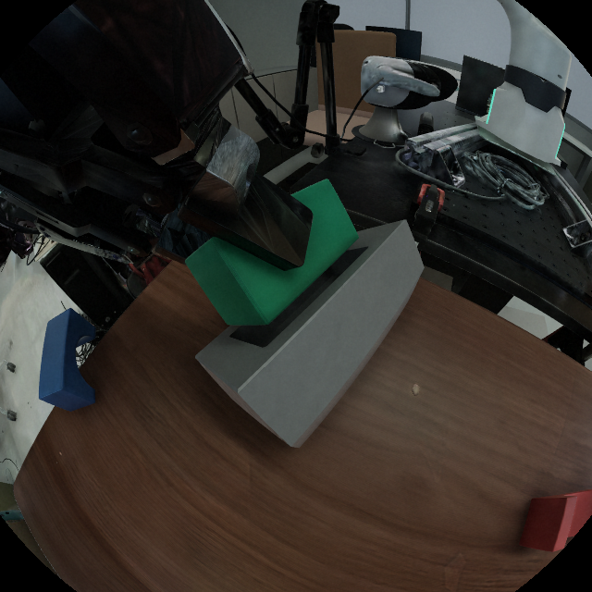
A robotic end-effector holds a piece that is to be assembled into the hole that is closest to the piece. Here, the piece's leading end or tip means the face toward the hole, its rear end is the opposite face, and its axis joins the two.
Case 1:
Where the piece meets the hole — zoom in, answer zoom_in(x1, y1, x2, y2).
zoom_in(200, 200, 430, 430)
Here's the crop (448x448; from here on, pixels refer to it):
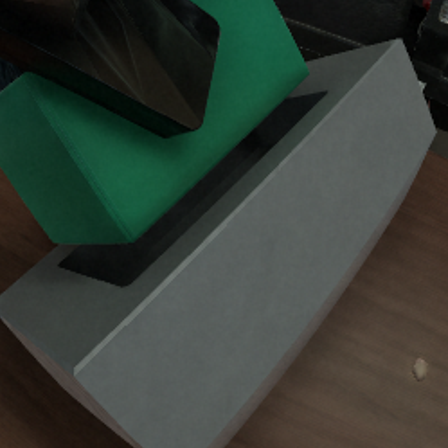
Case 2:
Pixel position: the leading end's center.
(192, 152)
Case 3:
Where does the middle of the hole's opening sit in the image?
(198, 174)
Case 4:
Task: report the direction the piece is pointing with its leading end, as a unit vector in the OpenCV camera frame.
[0.48, 0.82, 0.31]
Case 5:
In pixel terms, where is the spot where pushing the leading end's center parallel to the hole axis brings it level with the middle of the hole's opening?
(202, 169)
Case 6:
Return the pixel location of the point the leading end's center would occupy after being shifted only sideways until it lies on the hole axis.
(187, 157)
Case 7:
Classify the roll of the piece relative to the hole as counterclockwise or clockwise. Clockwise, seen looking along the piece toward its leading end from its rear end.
counterclockwise
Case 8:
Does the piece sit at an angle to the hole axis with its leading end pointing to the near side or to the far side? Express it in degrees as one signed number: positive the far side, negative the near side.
-1
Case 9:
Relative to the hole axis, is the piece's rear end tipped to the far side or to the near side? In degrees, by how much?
1° to the far side
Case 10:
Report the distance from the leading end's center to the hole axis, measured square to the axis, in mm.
1.8
